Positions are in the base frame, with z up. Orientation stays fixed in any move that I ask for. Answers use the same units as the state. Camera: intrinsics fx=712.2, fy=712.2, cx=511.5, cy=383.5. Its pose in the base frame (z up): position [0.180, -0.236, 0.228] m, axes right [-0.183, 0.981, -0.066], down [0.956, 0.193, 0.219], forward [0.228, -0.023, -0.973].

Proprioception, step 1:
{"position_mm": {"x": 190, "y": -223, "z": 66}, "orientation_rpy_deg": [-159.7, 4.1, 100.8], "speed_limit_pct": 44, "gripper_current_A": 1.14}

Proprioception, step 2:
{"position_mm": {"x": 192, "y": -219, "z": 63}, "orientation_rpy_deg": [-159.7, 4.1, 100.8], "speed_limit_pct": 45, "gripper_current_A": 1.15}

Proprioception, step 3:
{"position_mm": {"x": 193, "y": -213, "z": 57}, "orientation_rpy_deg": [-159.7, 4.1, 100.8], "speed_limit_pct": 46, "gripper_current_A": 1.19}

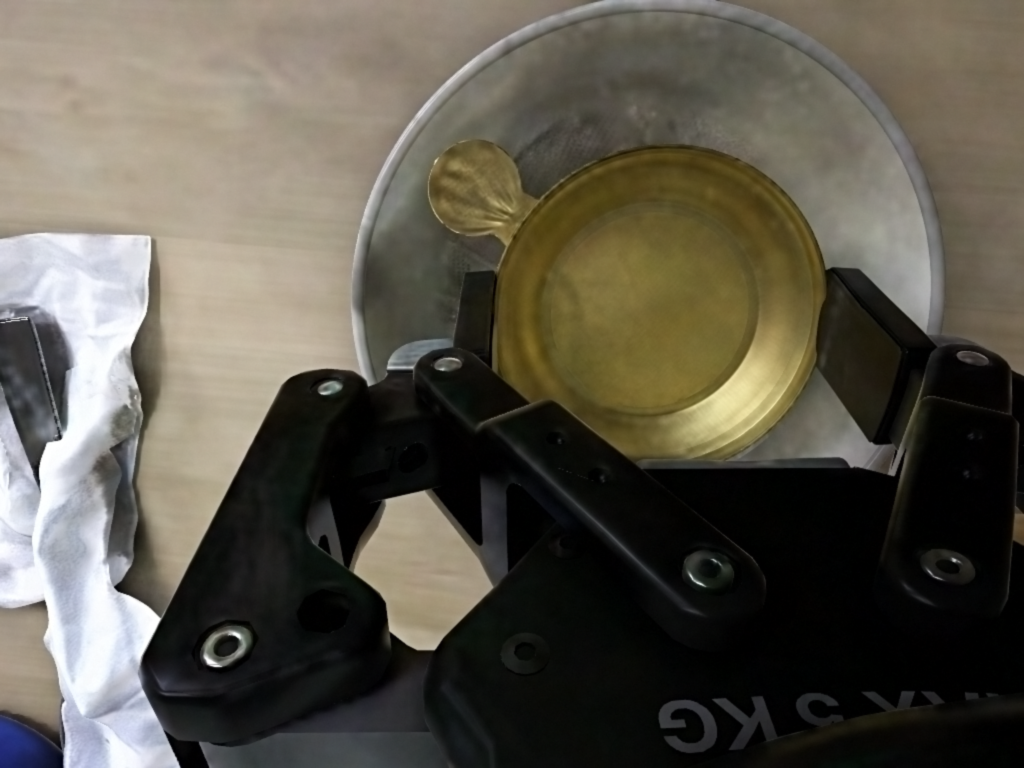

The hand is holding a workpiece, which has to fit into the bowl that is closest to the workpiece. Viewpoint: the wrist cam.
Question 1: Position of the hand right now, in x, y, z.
{"x": 193, "y": -213, "z": 57}
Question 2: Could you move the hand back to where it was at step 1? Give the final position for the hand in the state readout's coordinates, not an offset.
{"x": 190, "y": -223, "z": 66}
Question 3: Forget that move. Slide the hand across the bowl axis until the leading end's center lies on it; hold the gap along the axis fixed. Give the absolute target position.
{"x": 195, "y": -214, "z": 57}
